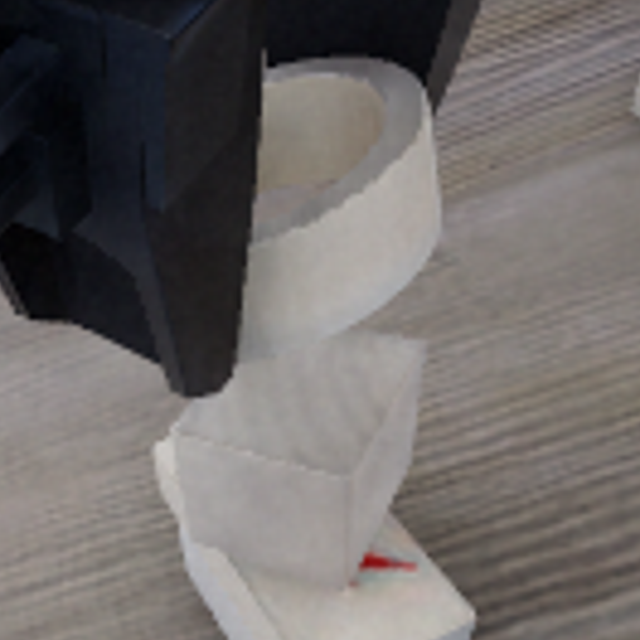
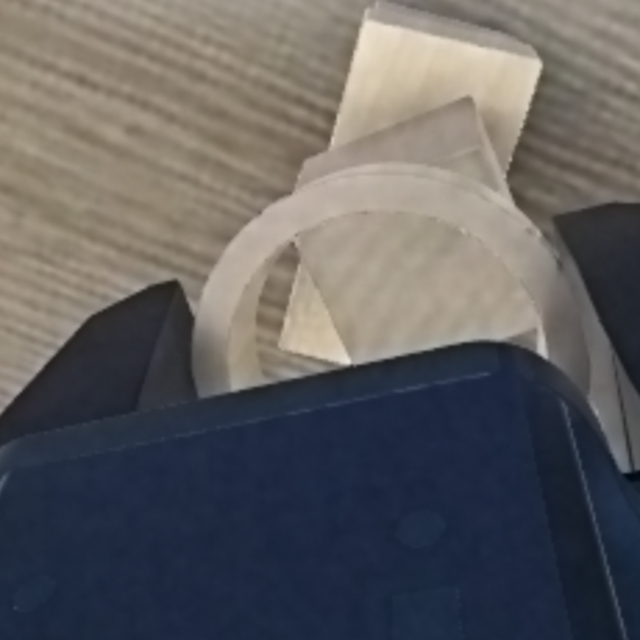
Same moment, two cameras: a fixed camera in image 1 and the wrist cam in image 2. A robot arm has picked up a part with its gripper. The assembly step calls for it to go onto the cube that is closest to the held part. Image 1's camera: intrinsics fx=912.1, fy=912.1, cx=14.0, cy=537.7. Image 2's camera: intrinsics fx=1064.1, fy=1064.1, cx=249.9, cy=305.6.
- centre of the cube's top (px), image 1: (296, 385)
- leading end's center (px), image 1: (267, 258)
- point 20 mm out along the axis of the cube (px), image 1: (295, 283)
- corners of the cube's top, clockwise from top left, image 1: (249, 301), (428, 338), (352, 485), (166, 431)
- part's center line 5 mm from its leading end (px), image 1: (258, 225)
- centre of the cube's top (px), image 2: (418, 272)
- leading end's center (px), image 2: (393, 336)
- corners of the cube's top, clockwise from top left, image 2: (281, 218), (486, 139), (554, 325), (357, 389)
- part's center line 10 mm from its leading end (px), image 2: (387, 356)
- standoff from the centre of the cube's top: 26 mm
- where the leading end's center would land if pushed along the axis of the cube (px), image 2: (395, 260)
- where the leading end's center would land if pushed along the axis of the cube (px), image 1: (272, 392)

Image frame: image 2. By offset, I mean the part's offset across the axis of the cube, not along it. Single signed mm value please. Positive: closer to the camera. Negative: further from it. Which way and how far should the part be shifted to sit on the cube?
-2

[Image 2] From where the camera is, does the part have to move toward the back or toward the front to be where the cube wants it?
back

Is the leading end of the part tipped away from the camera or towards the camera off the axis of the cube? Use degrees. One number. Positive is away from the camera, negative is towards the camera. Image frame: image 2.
12

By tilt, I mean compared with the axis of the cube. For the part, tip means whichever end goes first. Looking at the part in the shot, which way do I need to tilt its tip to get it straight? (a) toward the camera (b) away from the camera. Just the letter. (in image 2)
a

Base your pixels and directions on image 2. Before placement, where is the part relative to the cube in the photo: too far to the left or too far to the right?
It's too far to the left.

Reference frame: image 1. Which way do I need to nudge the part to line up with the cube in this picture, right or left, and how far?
Right, 3 mm

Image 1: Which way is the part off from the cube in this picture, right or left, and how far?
Left, 3 mm
